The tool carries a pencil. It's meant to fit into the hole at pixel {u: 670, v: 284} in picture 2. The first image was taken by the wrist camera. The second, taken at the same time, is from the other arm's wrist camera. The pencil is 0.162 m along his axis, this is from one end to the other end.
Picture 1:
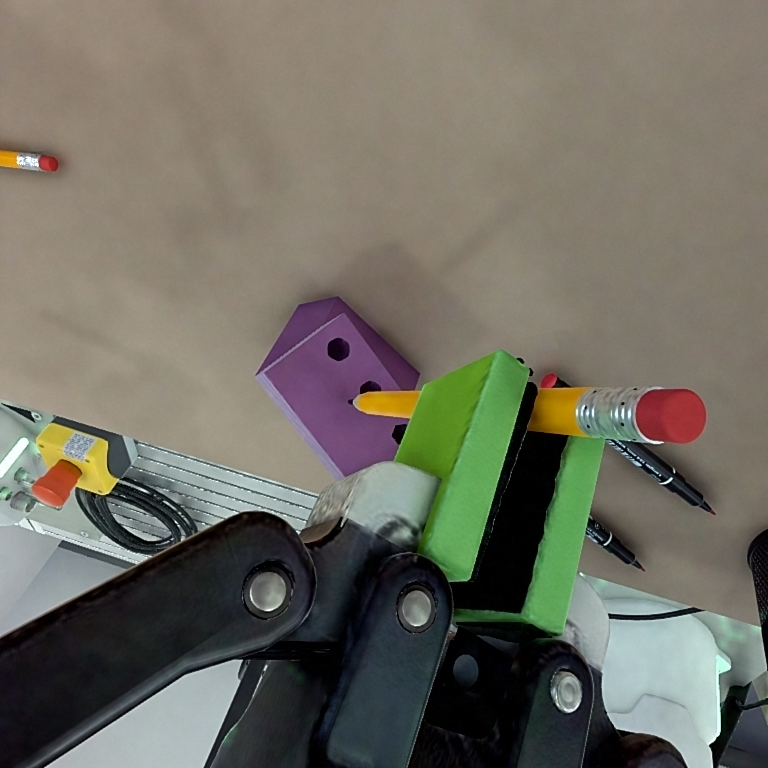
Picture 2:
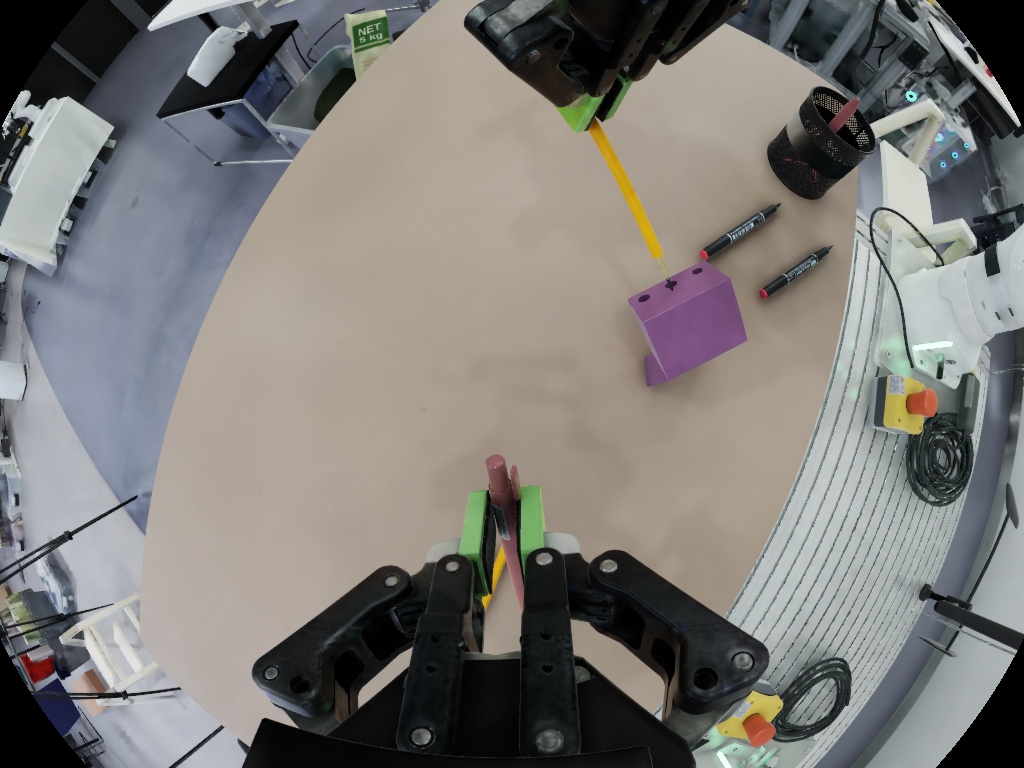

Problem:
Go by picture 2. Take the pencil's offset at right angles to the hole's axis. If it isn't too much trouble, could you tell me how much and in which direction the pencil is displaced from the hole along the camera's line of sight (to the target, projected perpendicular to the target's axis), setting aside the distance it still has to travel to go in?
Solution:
9.1 mm toward the camera
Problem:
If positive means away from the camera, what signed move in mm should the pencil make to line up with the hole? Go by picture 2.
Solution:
+9.1 mm
